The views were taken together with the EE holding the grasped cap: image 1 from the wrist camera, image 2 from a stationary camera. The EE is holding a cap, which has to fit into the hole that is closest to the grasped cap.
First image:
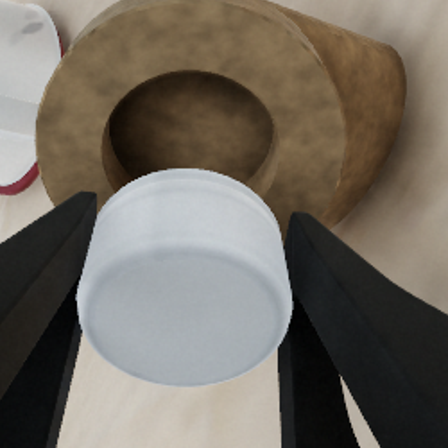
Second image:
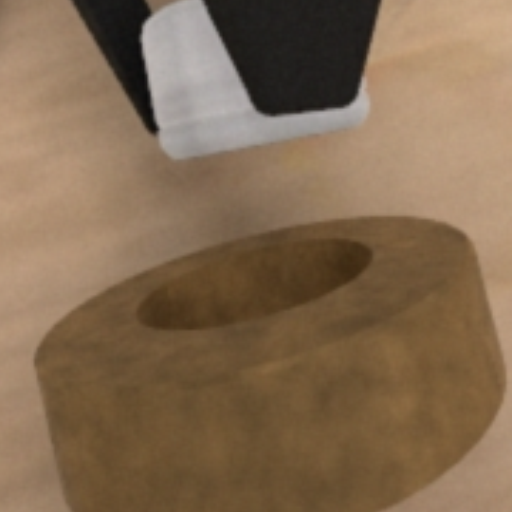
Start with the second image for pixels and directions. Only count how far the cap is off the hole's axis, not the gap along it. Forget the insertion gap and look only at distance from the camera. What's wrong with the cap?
Too far from the camera.
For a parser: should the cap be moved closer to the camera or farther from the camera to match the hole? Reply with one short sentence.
It should be moved closer to the camera.
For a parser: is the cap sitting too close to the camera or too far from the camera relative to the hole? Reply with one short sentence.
It is too far from the camera.
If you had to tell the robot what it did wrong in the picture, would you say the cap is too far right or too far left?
I'd say it's too far right.
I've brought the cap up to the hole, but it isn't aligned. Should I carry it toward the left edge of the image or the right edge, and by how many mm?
The left edge, 6.7 mm
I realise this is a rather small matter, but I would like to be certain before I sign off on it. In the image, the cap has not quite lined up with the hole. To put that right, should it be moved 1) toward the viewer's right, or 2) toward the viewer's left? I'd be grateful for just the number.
2
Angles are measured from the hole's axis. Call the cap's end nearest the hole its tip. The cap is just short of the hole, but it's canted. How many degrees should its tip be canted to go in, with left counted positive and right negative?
-3°
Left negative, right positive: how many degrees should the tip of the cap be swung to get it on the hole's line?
3°
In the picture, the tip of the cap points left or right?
left
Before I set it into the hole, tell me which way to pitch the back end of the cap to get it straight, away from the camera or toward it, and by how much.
Toward the camera by 3°
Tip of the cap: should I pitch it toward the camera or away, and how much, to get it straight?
Away, 3°
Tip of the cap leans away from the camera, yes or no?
No
